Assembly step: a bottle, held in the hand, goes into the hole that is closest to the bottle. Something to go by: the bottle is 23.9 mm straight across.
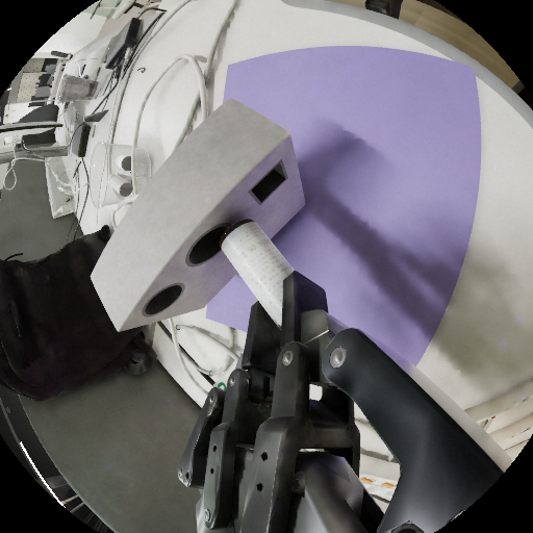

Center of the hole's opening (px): (210, 245)
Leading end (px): (236, 232)
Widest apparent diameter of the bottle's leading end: 42 px
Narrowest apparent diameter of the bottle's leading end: 17 px
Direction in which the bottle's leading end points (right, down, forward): [-0.59, -0.77, 0.22]
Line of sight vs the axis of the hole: 65.7 degrees
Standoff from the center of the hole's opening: 3 mm
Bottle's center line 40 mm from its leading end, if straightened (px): (286, 285)
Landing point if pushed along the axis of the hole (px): (232, 228)
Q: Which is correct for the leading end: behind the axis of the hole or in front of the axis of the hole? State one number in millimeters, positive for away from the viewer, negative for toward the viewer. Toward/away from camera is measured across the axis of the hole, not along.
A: 3
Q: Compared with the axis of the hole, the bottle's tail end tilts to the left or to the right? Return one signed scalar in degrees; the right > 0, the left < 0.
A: -5.8
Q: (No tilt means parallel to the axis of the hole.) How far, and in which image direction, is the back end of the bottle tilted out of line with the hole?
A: 5.8° to the left
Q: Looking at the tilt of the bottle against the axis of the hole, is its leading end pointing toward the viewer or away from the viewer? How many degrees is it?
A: Away, 2.0 degrees
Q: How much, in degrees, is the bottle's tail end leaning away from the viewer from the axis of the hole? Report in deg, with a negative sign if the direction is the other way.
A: -2.0
